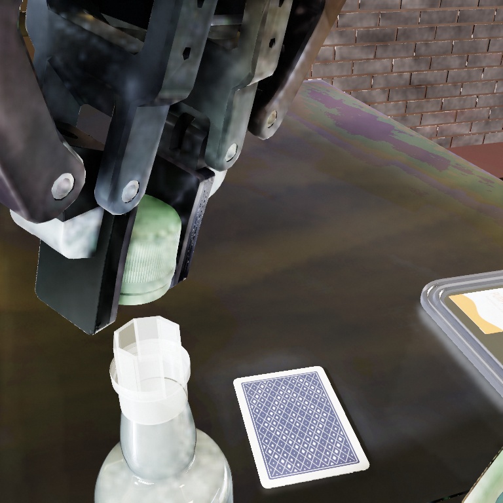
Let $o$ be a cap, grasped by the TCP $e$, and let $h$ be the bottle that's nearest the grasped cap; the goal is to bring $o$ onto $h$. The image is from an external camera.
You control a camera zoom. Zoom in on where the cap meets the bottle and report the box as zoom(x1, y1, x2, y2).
zoom(20, 190, 220, 390)
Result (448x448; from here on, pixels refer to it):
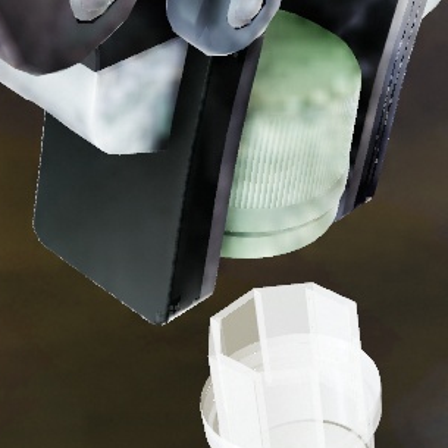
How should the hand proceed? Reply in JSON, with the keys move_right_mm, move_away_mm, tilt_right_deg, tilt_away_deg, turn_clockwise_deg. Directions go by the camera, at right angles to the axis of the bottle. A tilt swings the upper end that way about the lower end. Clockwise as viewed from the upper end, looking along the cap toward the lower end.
{"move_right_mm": 3.9, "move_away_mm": 0.4, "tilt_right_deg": -12, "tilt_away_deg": 6, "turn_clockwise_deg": 0}
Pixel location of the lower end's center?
[235, 193]
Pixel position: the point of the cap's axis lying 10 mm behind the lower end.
[244, 126]
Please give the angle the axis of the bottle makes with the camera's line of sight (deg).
52 degrees
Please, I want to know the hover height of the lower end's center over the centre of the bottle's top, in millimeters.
21.9 mm
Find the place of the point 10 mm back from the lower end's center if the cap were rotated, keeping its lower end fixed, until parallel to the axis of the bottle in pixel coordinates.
[226, 122]
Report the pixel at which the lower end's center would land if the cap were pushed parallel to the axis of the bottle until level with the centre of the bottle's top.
[254, 335]
